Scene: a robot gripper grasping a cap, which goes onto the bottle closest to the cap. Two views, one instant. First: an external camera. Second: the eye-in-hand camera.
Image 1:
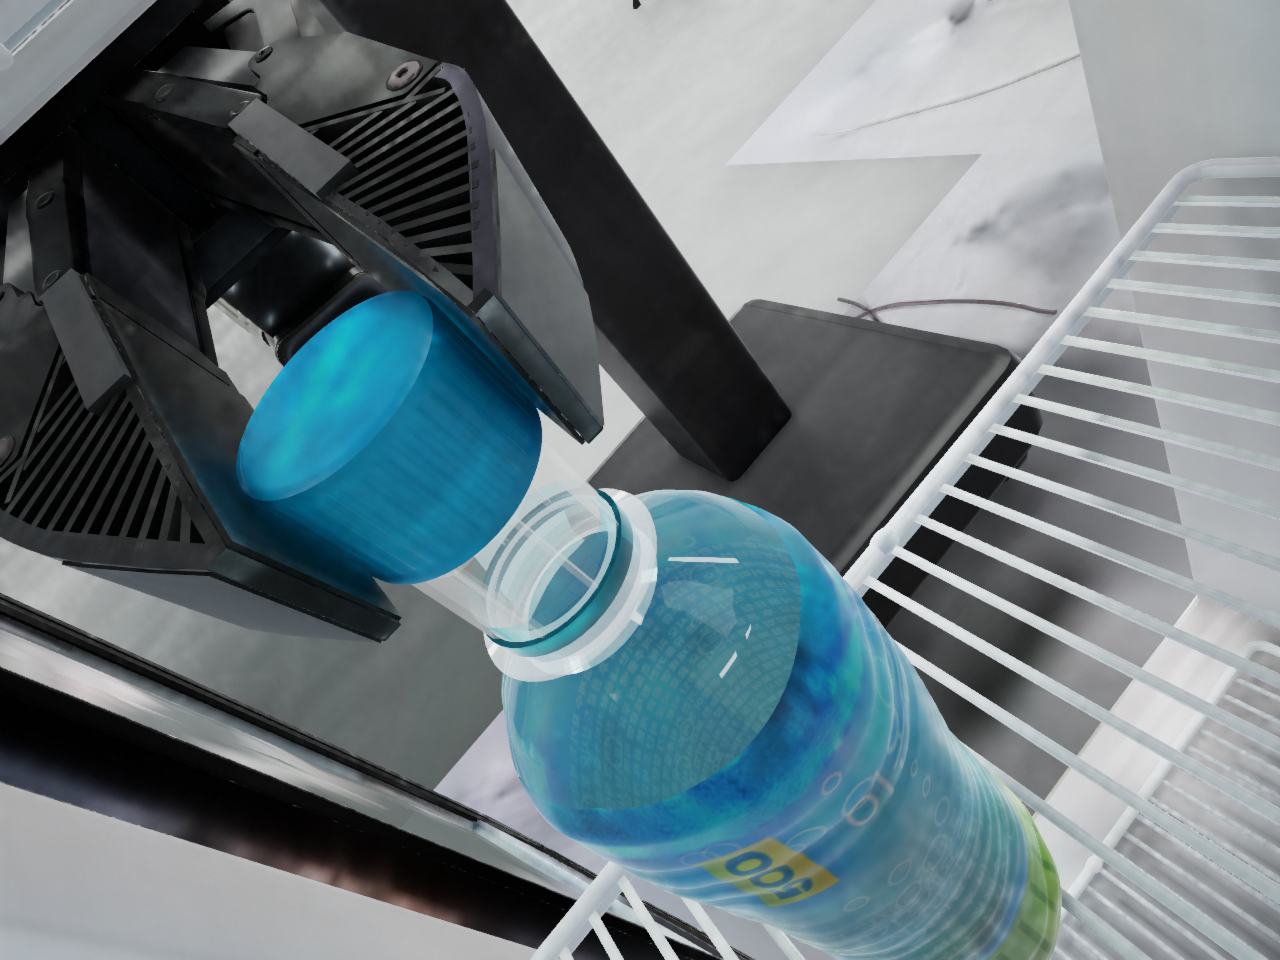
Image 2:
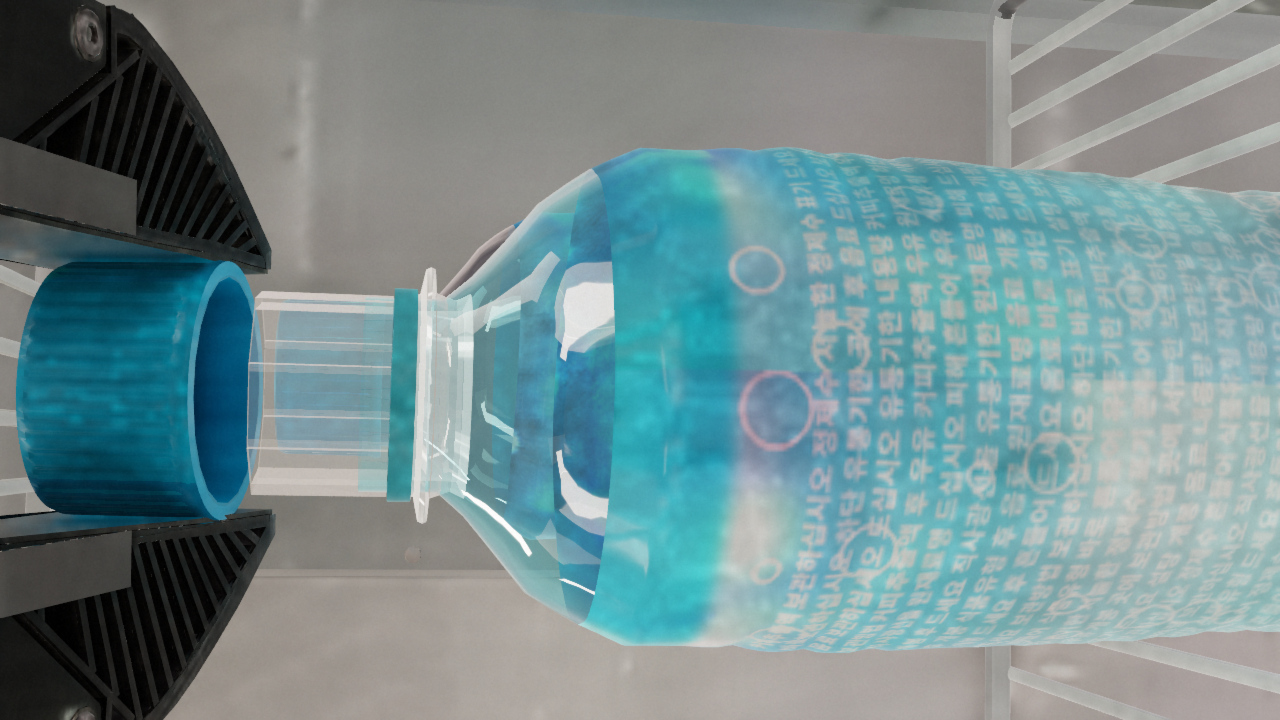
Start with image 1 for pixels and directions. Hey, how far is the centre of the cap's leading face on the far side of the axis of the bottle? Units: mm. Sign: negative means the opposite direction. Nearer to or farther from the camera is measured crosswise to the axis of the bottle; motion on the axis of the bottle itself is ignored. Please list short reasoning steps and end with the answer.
Image 1: leading end at x=445, y=477, bottle at x=467, y=499
Image 2: leading end at x=229, y=390, bottle at x=256, y=391
Let g be the gap along the axis, d the offset away from image 1's camera, and s the offset downward in image 1
s ≈ -0.4 mm
In image 1 it looks 4.1 mm out along the axis: 0.89 g + 0.46 d = 4.1
In image 2 it looks 3.1 mm out along the axis: 1.0 g + 0.08 d - 0.01 s = 3.1
Solving: g = 2.8 mm, d = 3.5 mm
Answer: +3.5

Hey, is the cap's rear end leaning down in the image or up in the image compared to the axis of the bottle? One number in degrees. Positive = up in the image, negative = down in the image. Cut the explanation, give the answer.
0

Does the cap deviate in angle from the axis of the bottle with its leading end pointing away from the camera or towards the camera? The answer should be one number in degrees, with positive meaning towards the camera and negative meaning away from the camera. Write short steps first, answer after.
If it were straight, the cap would be seen about 65° from end-on
It's seen about 55° from end-on
Its rear end leans 65 - 55 = 10° towards the camera, so its leading end points away from the camera
Answer: -10
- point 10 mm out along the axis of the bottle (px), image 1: x=411, y=454
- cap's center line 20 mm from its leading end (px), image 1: x=331, y=386
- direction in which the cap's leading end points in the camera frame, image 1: [0.46, 0.52, 0.72]
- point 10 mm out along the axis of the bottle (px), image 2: x=172, y=389
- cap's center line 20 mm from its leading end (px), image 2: x=65, y=388
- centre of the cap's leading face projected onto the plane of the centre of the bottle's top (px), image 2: x=253, y=391
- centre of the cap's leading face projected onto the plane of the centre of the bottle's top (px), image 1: x=460, y=489

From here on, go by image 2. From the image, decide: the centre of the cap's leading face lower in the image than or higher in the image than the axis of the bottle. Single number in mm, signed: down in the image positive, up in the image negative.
0.0
